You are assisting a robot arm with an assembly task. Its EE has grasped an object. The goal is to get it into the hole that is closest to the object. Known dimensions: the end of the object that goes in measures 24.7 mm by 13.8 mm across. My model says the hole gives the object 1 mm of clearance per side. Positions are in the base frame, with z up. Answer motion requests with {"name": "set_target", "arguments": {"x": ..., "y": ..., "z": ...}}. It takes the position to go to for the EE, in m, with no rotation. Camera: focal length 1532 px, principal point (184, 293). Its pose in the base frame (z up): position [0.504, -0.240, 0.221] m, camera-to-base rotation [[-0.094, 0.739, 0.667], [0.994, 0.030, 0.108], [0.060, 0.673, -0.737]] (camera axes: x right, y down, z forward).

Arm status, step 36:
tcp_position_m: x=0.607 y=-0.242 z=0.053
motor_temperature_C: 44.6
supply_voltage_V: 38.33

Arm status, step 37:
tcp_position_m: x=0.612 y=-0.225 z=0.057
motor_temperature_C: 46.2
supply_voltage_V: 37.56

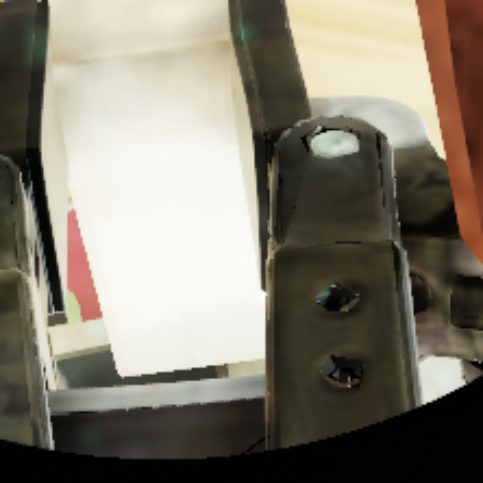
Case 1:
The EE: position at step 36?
x=0.607 y=-0.242 z=0.053
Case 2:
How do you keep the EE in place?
{"name": "set_target", "arguments": {"x": 0.612, "y": -0.225, "z": 0.057}}
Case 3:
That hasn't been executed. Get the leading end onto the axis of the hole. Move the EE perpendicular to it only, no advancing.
{"name": "set_target", "arguments": {"x": 0.617, "y": -0.235, "z": 0.062}}
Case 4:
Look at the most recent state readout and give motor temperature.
46.2 C
